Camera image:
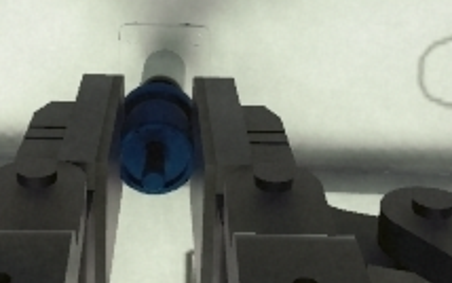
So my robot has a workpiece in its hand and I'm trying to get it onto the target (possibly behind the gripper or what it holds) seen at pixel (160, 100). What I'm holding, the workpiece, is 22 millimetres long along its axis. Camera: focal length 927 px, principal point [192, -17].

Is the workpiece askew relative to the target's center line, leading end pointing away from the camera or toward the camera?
toward
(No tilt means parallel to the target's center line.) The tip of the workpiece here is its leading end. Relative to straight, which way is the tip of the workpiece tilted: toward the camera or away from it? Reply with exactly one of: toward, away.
toward
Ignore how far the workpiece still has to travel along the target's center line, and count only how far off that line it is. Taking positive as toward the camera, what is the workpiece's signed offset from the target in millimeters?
-2.7 mm
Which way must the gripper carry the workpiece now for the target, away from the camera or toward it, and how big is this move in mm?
Toward the camera, 2.7 mm.
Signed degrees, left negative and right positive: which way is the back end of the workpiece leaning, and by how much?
+4°
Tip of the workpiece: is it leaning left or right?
Left.
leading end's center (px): [158, 117]
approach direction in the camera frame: [0.03, -0.23, 0.97]
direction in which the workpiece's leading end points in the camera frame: [-0.02, -0.30, 0.95]
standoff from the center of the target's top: 1.5 mm
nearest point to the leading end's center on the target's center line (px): [159, 103]
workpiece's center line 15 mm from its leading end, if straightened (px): [151, 151]
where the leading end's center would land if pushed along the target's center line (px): [158, 114]
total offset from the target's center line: 2.7 mm
